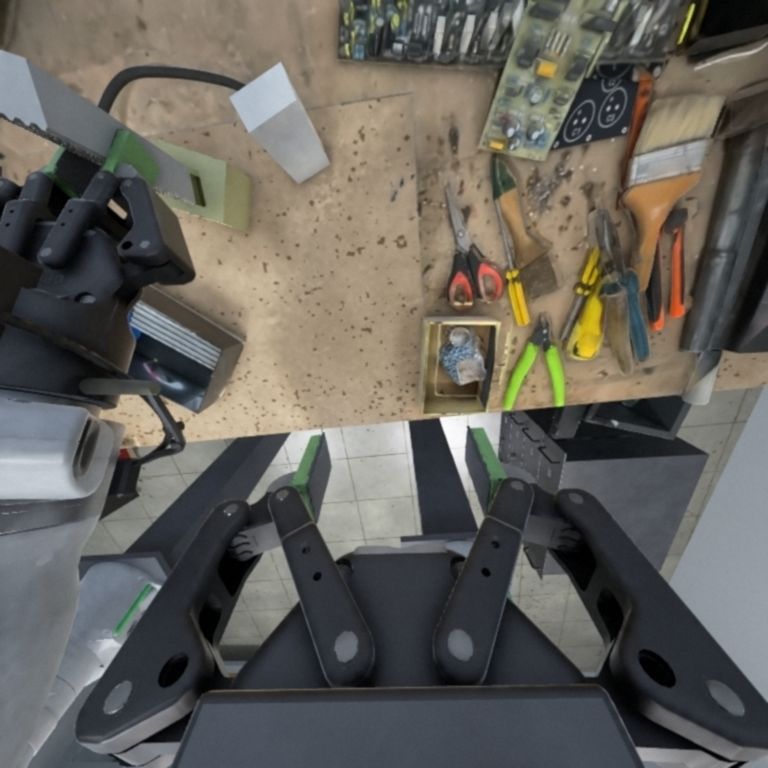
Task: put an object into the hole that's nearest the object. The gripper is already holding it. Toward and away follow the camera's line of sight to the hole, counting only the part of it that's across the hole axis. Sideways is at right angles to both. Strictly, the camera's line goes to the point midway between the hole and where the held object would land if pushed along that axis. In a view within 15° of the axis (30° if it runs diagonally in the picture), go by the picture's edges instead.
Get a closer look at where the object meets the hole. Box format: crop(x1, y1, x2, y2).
crop(0, 0, 310, 310)
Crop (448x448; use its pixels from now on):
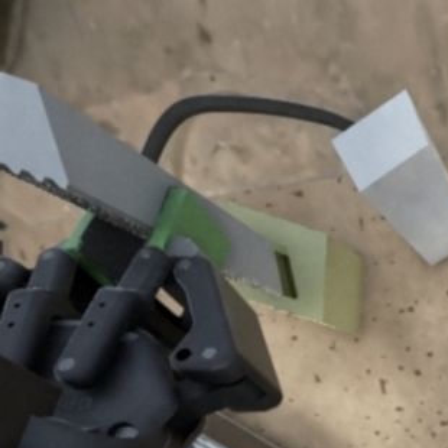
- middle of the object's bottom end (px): (253, 262)
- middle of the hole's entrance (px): (269, 266)
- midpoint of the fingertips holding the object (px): (164, 212)
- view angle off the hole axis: 35°
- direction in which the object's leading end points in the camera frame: [0.01, -0.30, 0.96]
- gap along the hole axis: 2.0 cm
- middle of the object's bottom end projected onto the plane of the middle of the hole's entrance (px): (276, 273)

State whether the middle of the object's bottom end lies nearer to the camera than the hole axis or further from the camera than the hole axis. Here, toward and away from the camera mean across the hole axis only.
nearer

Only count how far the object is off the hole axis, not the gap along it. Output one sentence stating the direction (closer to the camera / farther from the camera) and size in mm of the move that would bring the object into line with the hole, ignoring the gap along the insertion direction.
Move it 5 mm farther from the camera.

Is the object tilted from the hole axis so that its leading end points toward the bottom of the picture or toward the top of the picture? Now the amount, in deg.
4° down

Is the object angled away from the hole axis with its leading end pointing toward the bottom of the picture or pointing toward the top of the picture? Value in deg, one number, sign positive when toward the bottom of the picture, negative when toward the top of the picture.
+4
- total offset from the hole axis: 0.5 cm
